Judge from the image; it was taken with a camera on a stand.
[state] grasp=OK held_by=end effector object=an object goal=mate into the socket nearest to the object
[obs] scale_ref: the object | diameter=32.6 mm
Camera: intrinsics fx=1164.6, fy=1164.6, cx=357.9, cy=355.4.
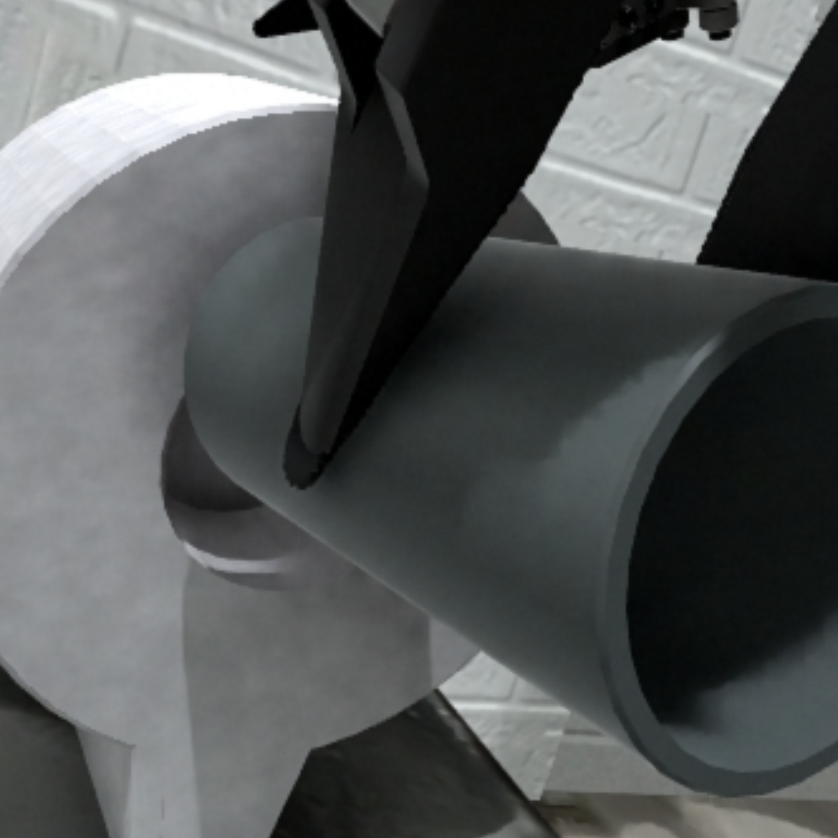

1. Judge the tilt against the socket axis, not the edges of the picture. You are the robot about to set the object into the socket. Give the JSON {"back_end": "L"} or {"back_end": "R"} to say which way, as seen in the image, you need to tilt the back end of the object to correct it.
{"back_end": "L"}
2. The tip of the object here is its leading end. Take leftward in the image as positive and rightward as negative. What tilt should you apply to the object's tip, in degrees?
-5°
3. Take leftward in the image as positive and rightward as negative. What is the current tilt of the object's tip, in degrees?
5°
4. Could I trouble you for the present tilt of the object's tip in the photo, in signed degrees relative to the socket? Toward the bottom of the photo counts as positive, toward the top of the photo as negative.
+6°
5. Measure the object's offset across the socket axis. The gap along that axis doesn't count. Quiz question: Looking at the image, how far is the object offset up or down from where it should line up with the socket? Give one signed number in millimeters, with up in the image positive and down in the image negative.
+14 mm
